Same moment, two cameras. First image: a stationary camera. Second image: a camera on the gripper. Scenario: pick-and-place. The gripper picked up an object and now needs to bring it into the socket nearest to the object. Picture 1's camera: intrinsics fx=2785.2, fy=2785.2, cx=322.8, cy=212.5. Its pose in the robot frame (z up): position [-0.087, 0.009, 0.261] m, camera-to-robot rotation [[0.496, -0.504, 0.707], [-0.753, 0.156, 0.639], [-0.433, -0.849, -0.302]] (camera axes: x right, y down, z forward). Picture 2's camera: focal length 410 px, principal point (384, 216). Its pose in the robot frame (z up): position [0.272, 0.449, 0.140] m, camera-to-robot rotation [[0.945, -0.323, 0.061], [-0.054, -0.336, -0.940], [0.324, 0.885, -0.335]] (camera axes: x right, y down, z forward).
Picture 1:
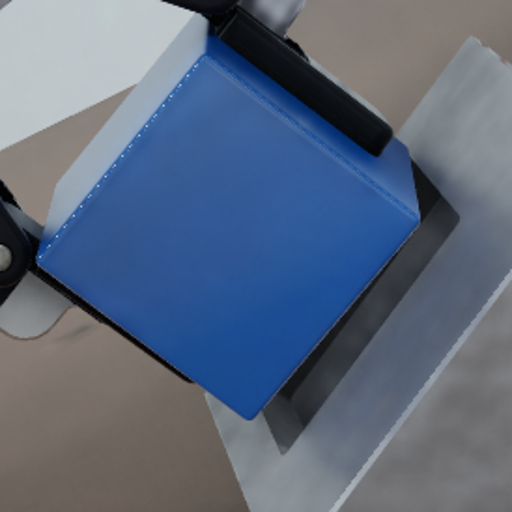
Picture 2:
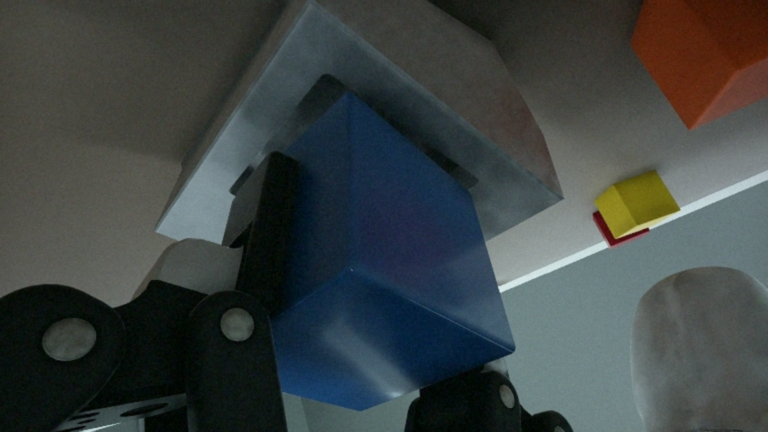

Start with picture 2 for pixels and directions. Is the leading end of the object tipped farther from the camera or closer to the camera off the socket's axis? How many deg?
farther, 3.4°
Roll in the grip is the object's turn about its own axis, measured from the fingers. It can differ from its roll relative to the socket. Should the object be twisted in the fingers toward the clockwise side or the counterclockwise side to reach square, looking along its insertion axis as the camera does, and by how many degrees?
the counterclockwise side, 7.0 degrees
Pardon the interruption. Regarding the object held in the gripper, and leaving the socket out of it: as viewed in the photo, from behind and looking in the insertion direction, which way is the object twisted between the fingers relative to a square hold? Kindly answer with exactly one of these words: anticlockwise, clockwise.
clockwise
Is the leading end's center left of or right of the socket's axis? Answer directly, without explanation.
right
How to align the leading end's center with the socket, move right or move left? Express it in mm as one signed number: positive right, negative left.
-1
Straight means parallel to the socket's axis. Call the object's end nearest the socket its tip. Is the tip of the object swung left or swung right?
It's swung left.
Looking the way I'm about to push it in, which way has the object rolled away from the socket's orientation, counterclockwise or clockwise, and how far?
Clockwise, 6.6°.
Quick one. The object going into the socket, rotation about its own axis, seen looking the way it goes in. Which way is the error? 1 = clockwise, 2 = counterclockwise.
1
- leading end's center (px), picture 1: (333, 282)
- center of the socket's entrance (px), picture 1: (346, 297)
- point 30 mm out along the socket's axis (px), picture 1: (216, 208)
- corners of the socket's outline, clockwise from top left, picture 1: (403, 149), (461, 218), (282, 458), (242, 367)
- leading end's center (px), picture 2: (353, 195)
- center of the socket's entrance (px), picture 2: (350, 186)
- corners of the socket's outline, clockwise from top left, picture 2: (325, 70), (481, 180), (366, 257), (227, 192)
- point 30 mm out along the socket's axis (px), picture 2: (341, 275)
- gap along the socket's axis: 3 mm
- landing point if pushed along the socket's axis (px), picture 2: (354, 186)
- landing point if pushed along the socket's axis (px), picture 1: (348, 292)
